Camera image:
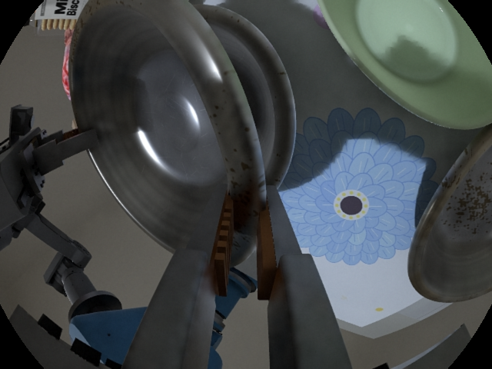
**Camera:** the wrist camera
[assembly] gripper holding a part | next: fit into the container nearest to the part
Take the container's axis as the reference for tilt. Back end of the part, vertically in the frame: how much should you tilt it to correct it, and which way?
4.3°, up

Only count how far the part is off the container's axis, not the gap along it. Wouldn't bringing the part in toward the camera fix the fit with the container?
No
